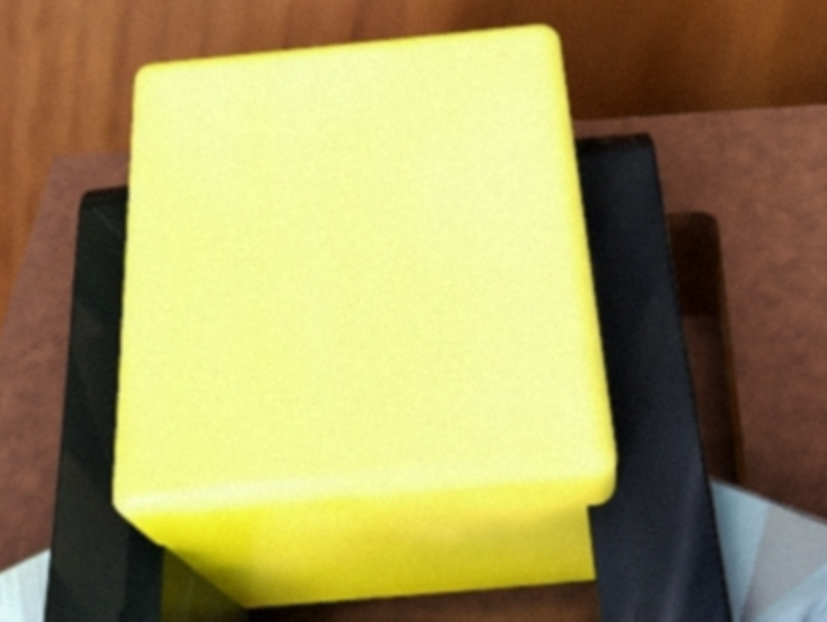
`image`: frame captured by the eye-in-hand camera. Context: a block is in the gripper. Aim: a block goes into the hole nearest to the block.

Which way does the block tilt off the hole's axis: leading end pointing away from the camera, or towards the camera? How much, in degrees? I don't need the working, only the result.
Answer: Away, 11°

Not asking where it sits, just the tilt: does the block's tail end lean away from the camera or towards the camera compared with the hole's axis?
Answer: Towards

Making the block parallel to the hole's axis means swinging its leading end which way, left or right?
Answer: Right

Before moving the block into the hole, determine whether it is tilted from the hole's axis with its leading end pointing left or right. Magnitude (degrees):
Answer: Left, 2°

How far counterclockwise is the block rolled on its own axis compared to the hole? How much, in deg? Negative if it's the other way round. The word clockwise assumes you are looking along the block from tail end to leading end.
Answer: 5

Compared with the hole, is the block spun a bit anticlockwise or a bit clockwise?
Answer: anticlockwise

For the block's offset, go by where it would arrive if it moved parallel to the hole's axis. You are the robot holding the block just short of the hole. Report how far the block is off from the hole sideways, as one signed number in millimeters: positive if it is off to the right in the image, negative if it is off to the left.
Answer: -10 mm

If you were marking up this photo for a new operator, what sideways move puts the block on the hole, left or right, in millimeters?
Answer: Right, 10 mm

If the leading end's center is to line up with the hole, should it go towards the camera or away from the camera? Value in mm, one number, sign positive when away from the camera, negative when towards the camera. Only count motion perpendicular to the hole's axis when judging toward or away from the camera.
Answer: 0

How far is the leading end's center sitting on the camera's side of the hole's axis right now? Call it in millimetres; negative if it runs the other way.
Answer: 0
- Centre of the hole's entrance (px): [537, 383]
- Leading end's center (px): [407, 395]
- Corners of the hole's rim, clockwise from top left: [366, 229], [716, 210], [759, 583], [330, 584]
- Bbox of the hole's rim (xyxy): [330, 210, 759, 584]
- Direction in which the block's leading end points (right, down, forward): [0.11, 0.54, 0.83]
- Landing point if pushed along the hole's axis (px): [418, 425]
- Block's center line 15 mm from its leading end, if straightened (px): [368, 292]
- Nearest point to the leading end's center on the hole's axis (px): [530, 352]
